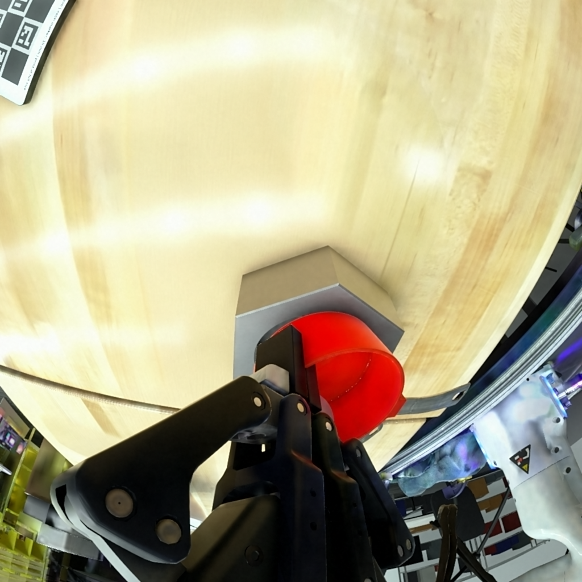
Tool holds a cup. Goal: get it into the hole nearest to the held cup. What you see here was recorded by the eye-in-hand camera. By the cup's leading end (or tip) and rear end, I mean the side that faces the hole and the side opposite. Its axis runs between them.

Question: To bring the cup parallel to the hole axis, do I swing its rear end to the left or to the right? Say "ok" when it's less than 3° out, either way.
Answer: left
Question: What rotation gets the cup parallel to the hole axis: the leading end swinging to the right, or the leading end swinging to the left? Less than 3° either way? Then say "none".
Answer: right
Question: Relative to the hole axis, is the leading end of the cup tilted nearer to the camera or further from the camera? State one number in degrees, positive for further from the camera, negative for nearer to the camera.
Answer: +8
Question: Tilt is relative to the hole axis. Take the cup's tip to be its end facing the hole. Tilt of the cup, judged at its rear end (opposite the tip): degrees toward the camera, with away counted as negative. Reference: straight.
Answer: 8°
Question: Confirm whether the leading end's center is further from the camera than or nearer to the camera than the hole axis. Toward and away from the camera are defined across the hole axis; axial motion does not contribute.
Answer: nearer
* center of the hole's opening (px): (314, 359)
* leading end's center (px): (315, 364)
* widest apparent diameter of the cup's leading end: 124 px
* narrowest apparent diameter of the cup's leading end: 88 px
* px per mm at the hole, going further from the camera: 1.1
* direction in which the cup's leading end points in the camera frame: [-0.24, -0.44, 0.86]
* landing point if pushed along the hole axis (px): (314, 351)
